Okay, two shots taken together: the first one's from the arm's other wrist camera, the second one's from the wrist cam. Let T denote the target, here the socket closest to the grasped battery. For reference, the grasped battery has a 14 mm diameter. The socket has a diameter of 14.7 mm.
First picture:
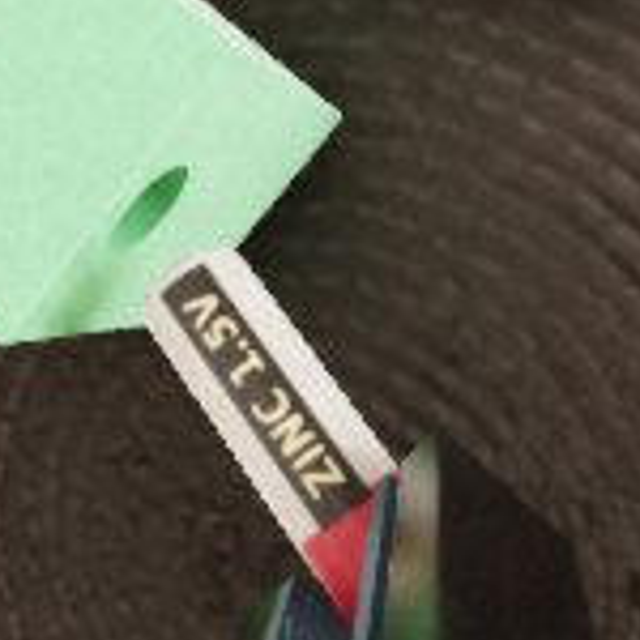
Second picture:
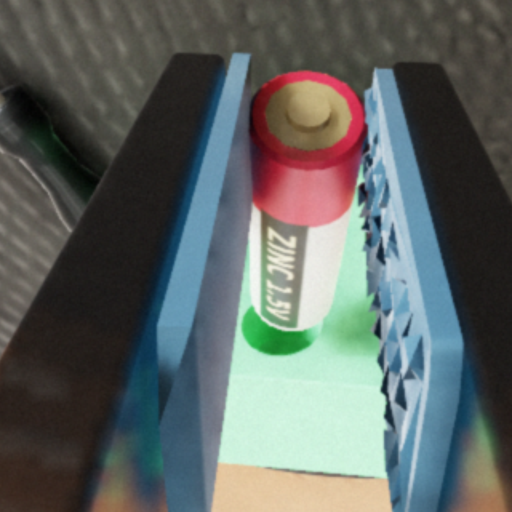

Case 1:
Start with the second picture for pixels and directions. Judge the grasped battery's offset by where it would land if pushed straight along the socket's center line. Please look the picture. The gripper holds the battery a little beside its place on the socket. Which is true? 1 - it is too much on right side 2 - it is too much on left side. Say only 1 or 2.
1
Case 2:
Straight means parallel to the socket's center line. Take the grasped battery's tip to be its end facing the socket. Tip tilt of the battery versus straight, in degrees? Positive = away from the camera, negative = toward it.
+18°
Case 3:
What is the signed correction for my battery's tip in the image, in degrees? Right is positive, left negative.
4°
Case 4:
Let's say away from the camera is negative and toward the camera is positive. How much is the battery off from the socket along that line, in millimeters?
+2.7 mm
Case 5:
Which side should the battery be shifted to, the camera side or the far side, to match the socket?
The far side, 2.7 mm.
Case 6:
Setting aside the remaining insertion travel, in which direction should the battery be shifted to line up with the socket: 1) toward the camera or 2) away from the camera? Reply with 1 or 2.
2
